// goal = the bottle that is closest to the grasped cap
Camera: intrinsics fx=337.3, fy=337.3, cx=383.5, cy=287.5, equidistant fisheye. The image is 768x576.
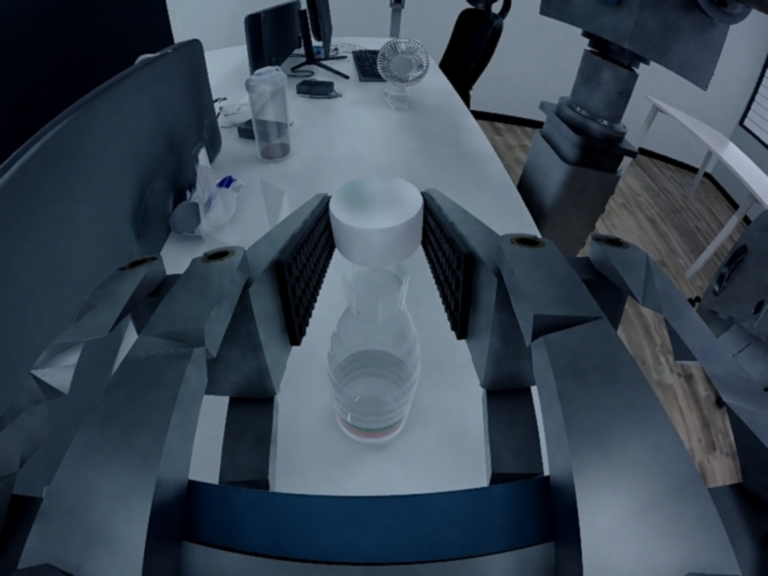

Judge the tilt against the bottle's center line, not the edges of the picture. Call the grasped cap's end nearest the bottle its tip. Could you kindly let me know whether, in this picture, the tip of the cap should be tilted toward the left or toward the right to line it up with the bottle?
The tip should be tilted toward the left.
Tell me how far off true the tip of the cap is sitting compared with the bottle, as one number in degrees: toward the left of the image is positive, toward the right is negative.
-4.8°
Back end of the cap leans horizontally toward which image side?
Left
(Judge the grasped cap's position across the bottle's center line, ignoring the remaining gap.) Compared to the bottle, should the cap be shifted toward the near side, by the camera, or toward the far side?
Toward the near side, 4.0 mm.
